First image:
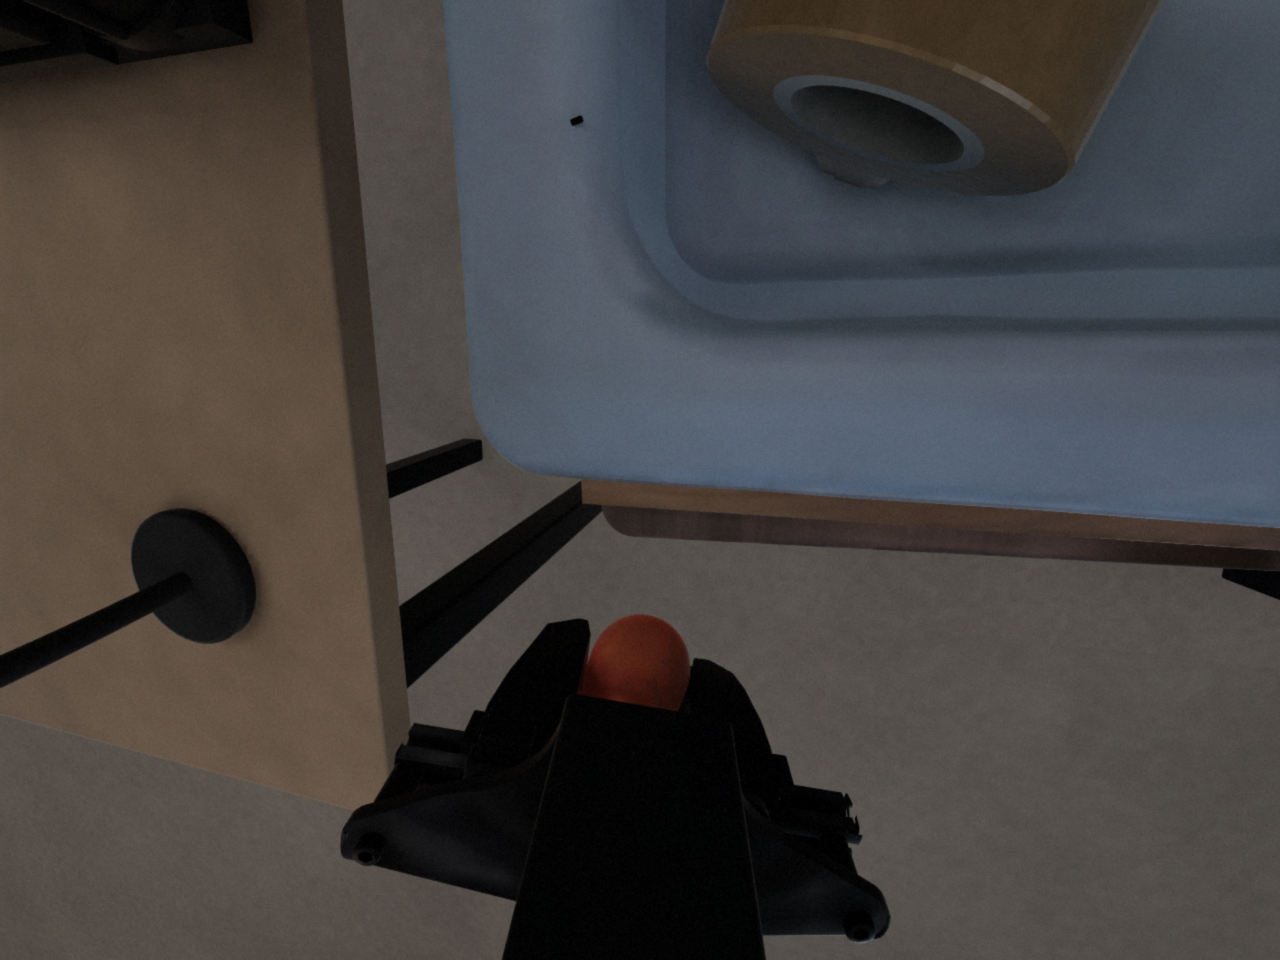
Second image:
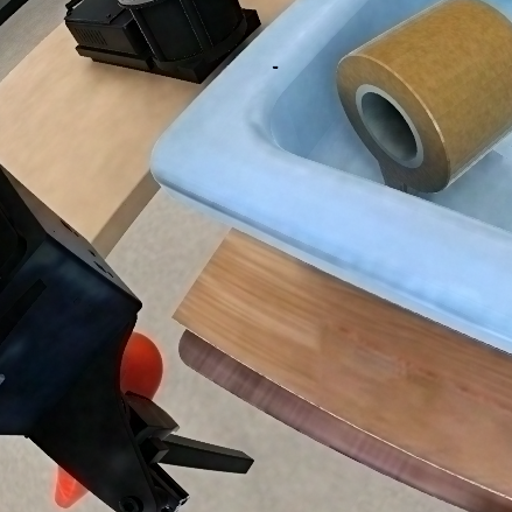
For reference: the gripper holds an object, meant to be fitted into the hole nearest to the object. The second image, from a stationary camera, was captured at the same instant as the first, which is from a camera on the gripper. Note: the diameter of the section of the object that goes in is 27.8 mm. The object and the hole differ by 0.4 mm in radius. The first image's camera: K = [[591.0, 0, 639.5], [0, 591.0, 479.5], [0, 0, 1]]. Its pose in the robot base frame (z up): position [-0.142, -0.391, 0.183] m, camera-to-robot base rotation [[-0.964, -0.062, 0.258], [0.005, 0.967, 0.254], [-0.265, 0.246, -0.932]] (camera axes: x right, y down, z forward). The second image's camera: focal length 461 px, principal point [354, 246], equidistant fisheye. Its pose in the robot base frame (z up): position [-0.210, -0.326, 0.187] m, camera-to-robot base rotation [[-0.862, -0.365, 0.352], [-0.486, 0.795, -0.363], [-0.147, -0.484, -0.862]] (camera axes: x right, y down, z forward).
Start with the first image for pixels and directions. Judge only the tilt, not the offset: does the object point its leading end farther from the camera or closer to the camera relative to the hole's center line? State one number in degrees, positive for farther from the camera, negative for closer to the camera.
-27
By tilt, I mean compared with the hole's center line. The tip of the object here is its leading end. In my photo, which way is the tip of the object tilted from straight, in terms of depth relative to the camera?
Toward the camera
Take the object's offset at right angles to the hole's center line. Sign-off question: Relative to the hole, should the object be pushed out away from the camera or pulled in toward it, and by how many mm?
In toward the camera, 12.3 mm
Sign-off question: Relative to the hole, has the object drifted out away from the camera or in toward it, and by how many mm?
Out away from the camera, 12.3 mm
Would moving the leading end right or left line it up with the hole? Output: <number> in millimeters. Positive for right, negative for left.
1.4
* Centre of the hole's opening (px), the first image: [874, 128]
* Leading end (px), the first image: [647, 641]
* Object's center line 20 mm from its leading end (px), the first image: [635, 678]
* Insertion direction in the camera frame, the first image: [0.33, -0.88, -0.33]
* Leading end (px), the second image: [141, 342]
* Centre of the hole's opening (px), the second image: [388, 127]
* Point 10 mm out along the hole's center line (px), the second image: [366, 142]
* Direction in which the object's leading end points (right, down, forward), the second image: [0.58, -0.79, -0.18]
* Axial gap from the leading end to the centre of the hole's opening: 112.9 mm
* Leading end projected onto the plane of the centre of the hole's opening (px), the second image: [387, 147]
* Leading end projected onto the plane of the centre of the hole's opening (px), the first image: [857, 145]
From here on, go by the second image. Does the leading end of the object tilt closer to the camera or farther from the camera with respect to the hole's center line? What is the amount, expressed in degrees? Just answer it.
21 degrees closer
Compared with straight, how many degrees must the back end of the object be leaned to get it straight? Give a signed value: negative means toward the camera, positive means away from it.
-21°
